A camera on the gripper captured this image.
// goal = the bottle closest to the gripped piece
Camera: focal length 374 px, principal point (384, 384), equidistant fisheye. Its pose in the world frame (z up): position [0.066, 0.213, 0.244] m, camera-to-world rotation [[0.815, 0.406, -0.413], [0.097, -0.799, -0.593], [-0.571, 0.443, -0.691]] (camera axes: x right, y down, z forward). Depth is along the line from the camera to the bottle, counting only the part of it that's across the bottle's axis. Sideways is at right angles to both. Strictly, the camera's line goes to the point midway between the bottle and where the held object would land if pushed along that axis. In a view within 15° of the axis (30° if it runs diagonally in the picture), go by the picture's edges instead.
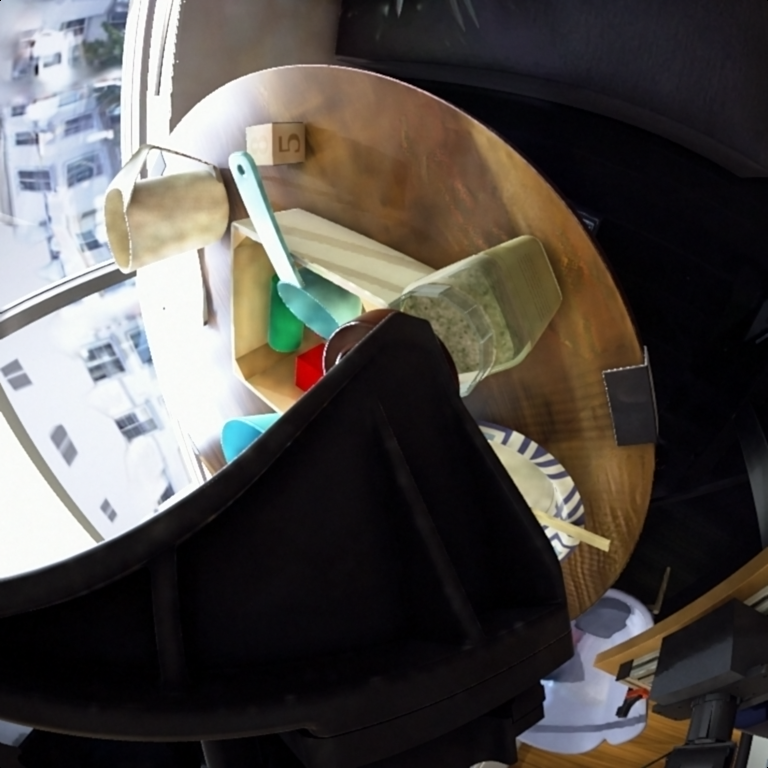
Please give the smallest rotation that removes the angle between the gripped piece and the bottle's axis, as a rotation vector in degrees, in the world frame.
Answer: [-1, 1, 0]

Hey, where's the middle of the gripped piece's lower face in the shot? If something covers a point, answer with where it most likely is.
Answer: (397, 374)

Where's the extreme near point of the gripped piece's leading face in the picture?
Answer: (442, 339)

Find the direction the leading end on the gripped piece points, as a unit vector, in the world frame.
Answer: [0.01, 0.01, -1.00]

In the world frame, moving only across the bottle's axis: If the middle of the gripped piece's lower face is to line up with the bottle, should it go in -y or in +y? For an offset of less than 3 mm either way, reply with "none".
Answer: +y

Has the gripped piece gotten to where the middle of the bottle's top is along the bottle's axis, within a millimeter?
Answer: No

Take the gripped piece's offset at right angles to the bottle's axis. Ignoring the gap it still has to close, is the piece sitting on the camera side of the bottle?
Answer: No

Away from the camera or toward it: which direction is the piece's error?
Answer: Away from the camera.

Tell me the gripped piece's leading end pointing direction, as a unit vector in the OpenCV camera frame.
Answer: [0.58, -0.45, 0.68]

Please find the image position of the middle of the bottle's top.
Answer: (428, 348)

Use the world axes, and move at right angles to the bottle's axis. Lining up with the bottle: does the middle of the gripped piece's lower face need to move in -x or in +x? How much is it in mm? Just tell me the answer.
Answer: 5.4 mm +x

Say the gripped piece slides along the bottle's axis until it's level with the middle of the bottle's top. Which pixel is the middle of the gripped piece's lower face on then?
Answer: (410, 364)

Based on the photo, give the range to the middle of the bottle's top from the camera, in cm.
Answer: 12.0 cm

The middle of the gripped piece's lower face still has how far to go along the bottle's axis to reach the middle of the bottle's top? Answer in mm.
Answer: 8.0 mm
